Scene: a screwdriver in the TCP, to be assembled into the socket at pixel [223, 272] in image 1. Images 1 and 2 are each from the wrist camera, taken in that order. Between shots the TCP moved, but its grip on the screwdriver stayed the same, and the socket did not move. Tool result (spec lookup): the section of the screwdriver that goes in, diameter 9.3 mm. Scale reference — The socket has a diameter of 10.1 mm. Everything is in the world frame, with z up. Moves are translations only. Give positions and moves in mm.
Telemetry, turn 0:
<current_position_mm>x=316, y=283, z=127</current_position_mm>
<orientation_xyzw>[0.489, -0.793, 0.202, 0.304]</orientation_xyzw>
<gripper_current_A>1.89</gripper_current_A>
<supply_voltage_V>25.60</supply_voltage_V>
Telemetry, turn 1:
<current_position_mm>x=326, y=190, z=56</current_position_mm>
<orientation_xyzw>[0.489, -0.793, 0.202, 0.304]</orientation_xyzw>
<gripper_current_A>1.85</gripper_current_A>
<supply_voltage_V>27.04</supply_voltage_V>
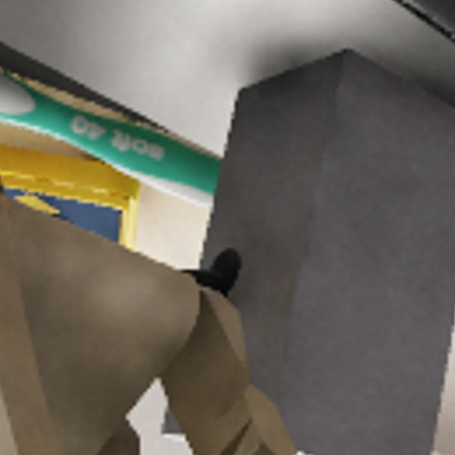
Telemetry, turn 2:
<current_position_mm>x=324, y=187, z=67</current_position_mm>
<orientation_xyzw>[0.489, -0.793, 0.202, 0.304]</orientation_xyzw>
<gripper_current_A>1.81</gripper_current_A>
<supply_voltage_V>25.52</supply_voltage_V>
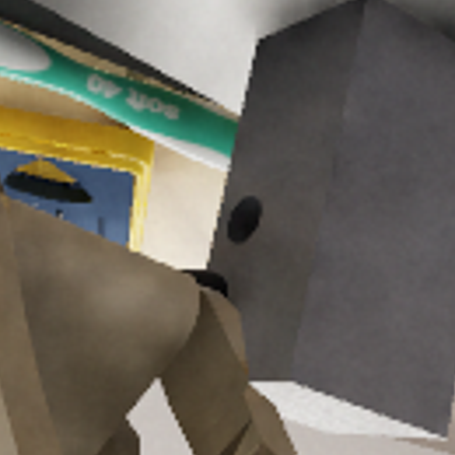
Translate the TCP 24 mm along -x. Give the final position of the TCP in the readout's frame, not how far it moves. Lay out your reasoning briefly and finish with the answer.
Now at x=324, y=187, z=67
Move by x=-24, y=0, z=0
x: 324 - 24 = 300
y: 187 + 0 = 187
z: 67 + 0 = 67
So: x=300, y=187, z=67
